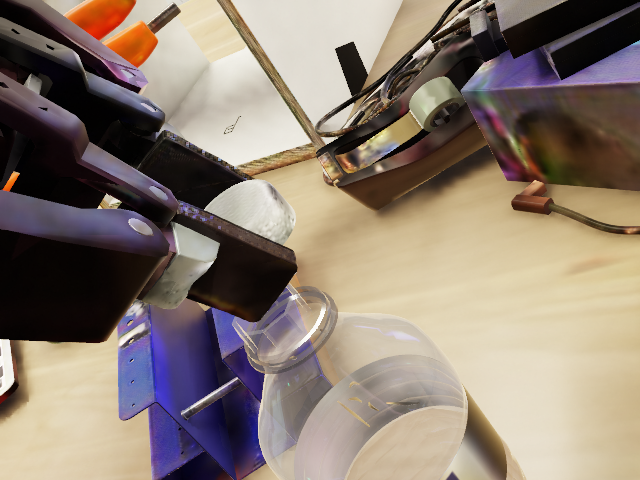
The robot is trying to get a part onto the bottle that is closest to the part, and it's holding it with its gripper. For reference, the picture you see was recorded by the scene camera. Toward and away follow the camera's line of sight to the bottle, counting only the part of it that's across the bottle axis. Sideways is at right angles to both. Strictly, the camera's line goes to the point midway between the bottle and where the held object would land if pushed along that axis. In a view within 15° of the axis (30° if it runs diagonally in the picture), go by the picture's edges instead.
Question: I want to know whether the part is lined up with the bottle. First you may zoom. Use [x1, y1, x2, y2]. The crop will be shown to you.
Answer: [130, 160, 380, 410]
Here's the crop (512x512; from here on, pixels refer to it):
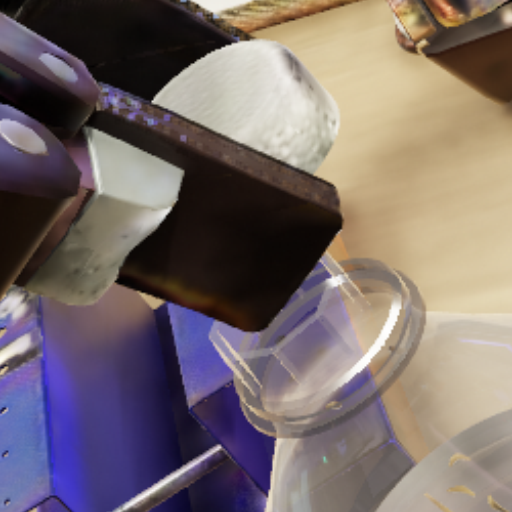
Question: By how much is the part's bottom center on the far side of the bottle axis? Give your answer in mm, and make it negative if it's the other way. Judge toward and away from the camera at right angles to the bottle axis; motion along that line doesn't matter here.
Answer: 8.0
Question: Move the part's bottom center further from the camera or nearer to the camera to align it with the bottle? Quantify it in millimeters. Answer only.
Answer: Nearer, 8.0 mm
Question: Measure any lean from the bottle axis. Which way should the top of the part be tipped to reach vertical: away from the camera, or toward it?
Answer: away
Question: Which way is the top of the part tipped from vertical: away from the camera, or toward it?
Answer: toward
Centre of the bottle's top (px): (274, 301)
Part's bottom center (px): (256, 157)
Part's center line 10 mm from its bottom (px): (216, 107)
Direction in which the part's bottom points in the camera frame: [0.48, 0.66, 0.57]
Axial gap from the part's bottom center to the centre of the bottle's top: 14.8 mm
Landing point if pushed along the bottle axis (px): (313, 231)
